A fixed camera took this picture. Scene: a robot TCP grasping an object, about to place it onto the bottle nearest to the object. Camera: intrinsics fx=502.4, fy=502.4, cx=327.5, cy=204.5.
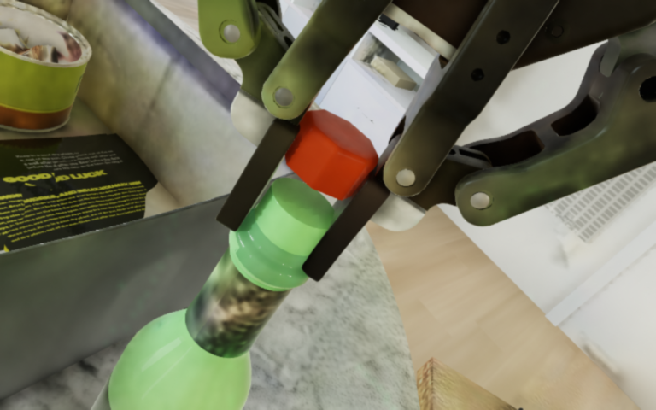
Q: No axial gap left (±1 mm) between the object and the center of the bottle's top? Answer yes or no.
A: No
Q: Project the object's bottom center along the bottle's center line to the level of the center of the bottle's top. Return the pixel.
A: [302, 196]
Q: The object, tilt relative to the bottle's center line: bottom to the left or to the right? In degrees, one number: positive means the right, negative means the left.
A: 0.0
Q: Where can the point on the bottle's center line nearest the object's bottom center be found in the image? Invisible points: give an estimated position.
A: [322, 176]
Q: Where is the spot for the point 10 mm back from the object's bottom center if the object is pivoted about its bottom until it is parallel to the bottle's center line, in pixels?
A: [338, 143]
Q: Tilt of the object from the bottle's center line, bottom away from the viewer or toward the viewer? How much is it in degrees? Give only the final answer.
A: 0.4° toward
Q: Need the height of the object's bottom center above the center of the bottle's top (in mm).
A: 10.1
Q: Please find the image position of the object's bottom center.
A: [319, 170]
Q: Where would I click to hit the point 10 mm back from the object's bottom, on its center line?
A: [338, 143]
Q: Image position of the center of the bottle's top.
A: [305, 202]
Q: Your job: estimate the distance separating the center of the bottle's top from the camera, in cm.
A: 14.6 cm
